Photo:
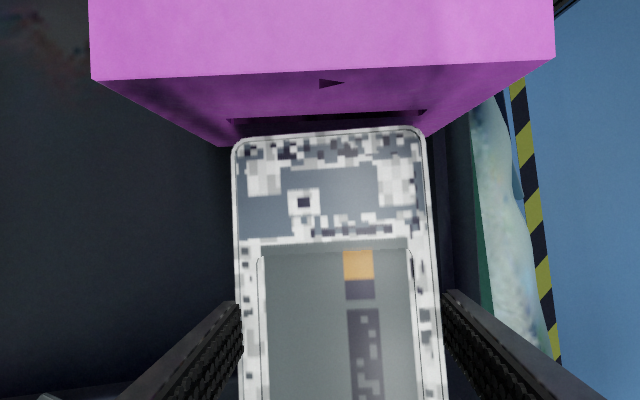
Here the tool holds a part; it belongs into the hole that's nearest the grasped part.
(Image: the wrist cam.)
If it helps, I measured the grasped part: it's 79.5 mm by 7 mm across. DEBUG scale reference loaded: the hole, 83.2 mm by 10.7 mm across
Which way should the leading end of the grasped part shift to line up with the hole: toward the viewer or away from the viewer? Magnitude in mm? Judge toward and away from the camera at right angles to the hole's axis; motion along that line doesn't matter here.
away, 3.3 mm
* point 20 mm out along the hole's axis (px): [328, 164]
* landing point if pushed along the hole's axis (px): [324, 115]
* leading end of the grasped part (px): [325, 132]
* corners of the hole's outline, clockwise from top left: [224, 118], [428, 109], [420, 115], [231, 124]
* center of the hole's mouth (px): [326, 117]
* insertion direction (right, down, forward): [-0.05, -1.00, 0.01]
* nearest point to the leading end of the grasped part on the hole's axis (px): [327, 134]
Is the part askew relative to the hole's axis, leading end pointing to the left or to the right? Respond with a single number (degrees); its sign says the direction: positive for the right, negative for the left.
-1
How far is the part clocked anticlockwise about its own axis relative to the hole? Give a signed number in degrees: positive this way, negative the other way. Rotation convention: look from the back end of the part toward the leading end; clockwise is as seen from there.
4
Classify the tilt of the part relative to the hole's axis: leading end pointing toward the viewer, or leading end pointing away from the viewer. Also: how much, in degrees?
away, 5°
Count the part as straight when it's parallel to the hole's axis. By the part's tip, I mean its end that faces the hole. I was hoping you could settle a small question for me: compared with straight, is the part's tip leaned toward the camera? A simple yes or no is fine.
No
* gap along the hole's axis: 7.2 mm
